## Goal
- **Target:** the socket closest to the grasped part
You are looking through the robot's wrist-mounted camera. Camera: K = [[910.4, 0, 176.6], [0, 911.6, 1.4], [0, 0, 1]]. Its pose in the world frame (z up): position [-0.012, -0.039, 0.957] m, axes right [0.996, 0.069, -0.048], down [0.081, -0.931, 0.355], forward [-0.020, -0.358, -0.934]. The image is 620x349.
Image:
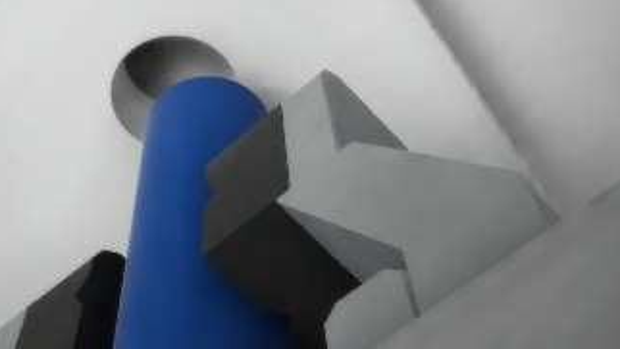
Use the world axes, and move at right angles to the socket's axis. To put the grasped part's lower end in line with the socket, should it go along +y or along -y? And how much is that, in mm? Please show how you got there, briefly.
Move right ≈ -4.6 mm, along [1.00, 0.01, 0.00]
Move to the far side ≈ -1.4 mm, along [0.01, -1.00, 0.00]
y: -4.6 × 0.01 + -1.4 × -1.0 = 1.4 mm
Answer: +y, 1.4 mm
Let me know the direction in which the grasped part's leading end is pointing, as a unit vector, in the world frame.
[-0.01, 0.00, -1.00]
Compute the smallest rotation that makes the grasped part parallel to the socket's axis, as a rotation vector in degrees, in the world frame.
[0, 0, 0]
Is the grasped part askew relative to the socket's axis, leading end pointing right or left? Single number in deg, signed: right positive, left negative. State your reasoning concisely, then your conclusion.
Leading end at (208, 131)
30 mm back along its center line: (206, 287)
If it were straight, that would be at (204, 286)
The difference has a component of 2.5 px right
At about 10.6 px/mm, that's 2.5 / 10.6 = 0.2 mm
Its rear end leans asin(0.2 / 30) = 0° that way
Answer: 0
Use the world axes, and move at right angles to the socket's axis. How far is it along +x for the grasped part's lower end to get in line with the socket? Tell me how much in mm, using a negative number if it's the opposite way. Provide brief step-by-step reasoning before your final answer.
Move right ≈ -4.6 mm, along [1.00, 0.01, 0.00]
Move to the far side ≈ -1.4 mm, along [0.01, -1.00, 0.00]
x: -4.6 × 1.0 + -1.4 × 0.01 = -4.6 mm
Answer: -4.6
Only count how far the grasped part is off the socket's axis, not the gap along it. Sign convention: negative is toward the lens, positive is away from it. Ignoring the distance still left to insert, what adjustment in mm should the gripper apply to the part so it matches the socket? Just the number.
-1.4
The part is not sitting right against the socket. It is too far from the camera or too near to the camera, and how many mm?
Too far from the camera, by 1.4 mm.
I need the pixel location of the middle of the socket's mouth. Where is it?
(175, 95)
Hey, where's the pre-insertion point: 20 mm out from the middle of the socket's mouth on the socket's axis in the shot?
(166, 177)
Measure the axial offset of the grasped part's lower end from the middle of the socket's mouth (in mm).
6.3 mm
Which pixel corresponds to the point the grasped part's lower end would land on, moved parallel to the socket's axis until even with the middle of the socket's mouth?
(209, 108)
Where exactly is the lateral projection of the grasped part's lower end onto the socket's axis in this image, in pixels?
(172, 118)
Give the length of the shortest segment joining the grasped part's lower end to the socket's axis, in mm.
4.8 mm
